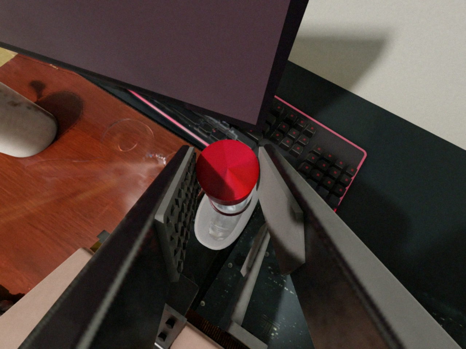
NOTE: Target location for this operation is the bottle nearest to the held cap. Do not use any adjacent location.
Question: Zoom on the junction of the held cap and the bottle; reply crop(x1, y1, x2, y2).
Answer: crop(190, 110, 300, 220)
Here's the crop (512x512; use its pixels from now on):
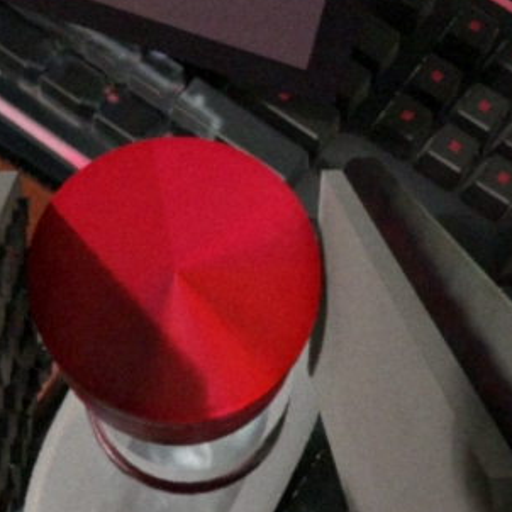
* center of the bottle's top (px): (189, 364)
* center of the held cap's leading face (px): (176, 317)
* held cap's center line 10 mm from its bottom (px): (176, 293)
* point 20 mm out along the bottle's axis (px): (192, 321)

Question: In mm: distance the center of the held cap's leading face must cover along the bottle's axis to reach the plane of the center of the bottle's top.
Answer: Hard to tell when looking along the axis: probably 0 to 10 mm. A side view would help.
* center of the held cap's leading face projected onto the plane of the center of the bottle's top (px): (176, 322)
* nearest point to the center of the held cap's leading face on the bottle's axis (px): (189, 359)
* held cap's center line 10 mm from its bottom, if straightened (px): (176, 292)

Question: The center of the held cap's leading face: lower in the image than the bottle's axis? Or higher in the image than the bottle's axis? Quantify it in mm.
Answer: 5.2 mm higher

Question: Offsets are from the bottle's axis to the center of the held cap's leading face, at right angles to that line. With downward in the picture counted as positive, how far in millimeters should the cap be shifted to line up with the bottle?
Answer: +5.2 mm
